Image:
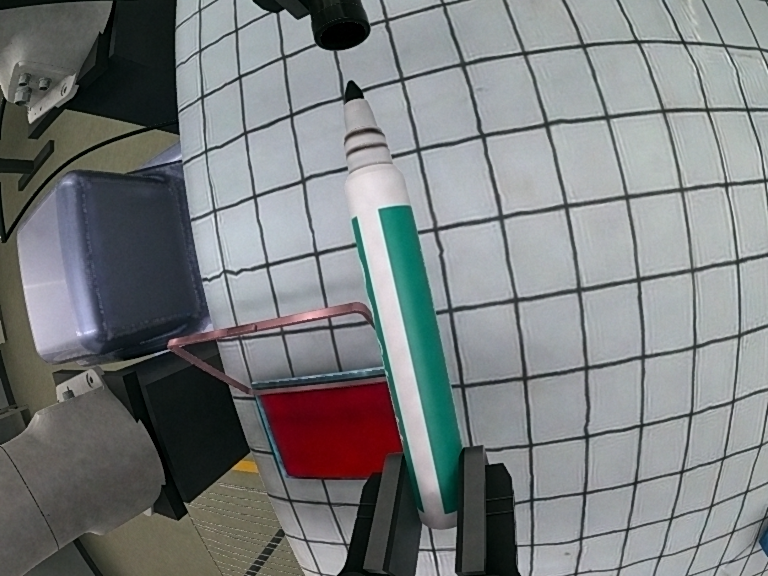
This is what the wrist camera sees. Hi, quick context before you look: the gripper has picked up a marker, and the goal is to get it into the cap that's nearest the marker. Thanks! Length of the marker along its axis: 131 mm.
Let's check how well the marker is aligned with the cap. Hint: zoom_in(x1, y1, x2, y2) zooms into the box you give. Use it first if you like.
zoom_in(250, 0, 450, 200)
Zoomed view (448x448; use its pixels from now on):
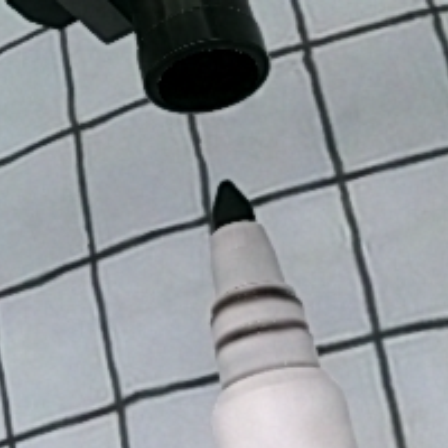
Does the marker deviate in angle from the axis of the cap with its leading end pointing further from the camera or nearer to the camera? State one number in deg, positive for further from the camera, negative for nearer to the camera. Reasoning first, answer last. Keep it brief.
If it were straight, the marker would be seen about 61° from end-on
It's seen about 59° from end-on
Its back end leans 61 - 59 = 2° nearer to the camera, so its leading end points further from the camera
=> 2
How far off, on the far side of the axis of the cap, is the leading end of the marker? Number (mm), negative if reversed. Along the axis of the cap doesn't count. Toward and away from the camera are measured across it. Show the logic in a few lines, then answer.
Leading end at (225, 182), cap at (208, 80)
Gap along the axis ≈ 11.4 mm
Pushed straight in, it lands at (207, 113)
Its miss has a component of 31.9 px further from the camera
Scale that way ≈ 4.14 px/mm
Offset = 31.9 / 4.14 = 7.7 mm
=> 7.7
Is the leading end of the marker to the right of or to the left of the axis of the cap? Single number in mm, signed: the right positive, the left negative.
-1.1
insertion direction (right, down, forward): [-0.23, -0.97, -0.06]
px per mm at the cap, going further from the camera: 4.4
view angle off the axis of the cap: 54°
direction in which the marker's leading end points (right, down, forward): [-0.22, -0.98, -0.02]
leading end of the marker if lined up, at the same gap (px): (226, 151)
